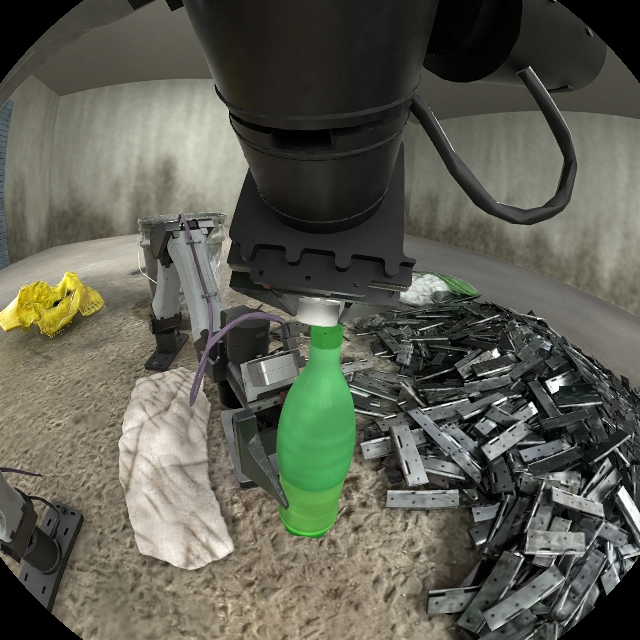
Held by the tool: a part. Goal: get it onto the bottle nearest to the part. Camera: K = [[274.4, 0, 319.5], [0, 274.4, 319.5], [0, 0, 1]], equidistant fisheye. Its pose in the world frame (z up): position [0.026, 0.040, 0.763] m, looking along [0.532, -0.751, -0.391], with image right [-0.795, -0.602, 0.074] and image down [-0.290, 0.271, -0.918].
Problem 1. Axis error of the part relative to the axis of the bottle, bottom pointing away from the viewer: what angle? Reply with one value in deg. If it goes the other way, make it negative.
-13
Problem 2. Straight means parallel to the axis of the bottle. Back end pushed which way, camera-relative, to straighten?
Toward the camera.
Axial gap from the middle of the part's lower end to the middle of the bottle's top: 5.1 mm
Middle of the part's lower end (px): (316, 322)
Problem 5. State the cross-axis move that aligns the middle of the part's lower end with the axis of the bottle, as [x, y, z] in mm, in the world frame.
[-4.7, -7.8, 0.0]
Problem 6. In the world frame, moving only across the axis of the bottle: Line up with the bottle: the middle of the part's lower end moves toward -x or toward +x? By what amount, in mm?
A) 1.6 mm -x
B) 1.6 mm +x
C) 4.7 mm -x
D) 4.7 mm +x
C
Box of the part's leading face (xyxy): [295, 317, 336, 327]
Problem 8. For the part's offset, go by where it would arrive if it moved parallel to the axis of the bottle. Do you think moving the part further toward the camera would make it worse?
Yes
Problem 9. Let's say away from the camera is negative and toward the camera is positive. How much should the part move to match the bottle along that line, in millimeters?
-3.7 mm
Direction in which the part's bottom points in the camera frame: [-0.14, 0.98, 0.17]
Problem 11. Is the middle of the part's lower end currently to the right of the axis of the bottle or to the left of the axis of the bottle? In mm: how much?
8.3 mm left
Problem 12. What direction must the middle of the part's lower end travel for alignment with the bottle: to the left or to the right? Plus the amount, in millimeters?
8.3 mm right
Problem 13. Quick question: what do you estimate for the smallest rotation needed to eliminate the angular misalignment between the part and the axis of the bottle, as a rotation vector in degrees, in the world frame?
[-13, -5, 0]
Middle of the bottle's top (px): (327, 327)
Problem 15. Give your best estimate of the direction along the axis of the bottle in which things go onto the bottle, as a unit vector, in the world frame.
[0.00, 0.00, -1.00]
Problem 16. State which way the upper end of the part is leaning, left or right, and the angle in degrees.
Right, 4 degrees
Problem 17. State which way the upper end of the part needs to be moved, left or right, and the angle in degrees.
Left, 4 degrees
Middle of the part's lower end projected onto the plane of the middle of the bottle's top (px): (315, 328)
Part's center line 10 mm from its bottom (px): (318, 308)
